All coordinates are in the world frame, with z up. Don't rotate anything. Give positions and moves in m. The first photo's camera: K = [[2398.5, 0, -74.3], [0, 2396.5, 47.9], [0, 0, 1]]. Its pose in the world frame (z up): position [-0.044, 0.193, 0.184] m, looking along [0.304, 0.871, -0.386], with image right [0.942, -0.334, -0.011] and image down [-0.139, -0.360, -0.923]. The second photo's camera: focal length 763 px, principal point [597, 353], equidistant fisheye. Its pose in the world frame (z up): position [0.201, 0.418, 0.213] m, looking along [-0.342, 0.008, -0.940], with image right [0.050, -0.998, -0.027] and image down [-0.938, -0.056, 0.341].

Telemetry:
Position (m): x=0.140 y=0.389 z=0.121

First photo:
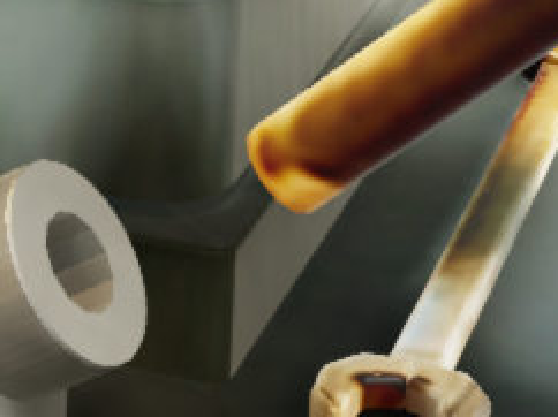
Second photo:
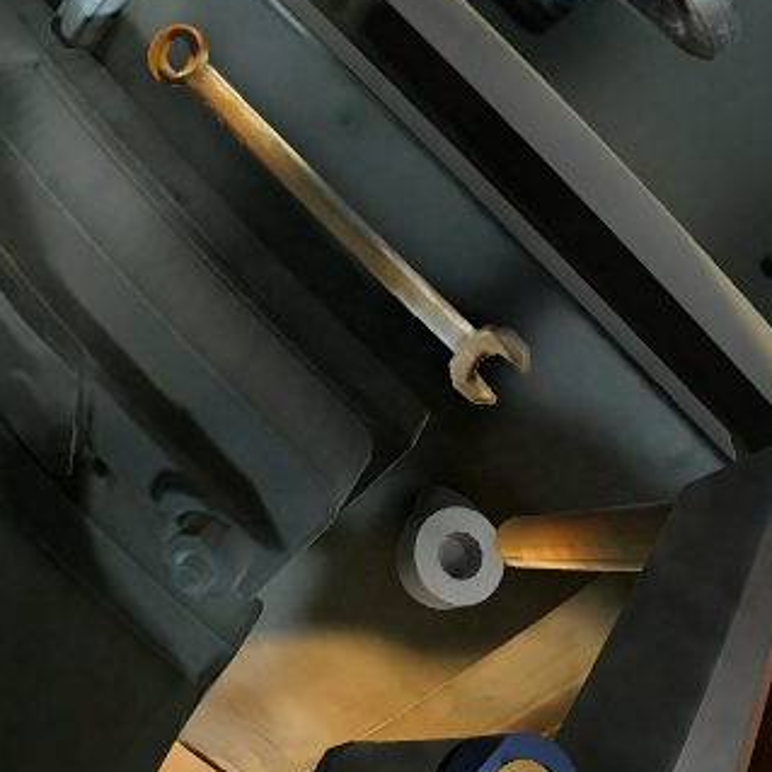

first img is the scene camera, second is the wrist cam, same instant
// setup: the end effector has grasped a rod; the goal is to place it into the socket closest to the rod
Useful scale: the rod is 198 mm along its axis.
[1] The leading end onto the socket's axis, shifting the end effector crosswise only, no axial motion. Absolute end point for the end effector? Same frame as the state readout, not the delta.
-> x=0.140 y=0.389 z=0.121
